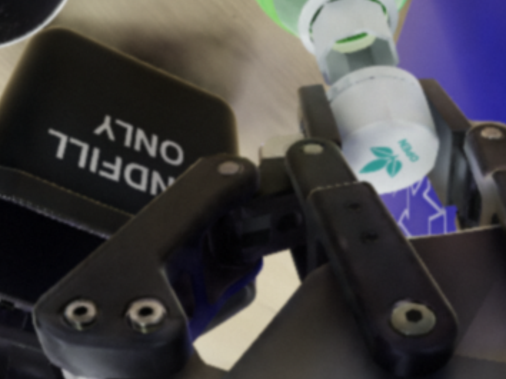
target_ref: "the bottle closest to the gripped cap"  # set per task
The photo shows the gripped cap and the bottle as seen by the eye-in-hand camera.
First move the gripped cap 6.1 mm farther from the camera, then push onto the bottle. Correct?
No. That move goes the wrong way. Move the gripped cap 6.1 mm closer to the camera. Then push it straight on.
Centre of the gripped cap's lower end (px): [371, 105]
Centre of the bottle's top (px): [358, 62]
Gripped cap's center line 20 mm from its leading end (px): [385, 159]
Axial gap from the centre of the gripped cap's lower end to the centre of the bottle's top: 12.1 mm
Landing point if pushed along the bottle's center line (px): [364, 76]
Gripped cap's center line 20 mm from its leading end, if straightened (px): [384, 159]
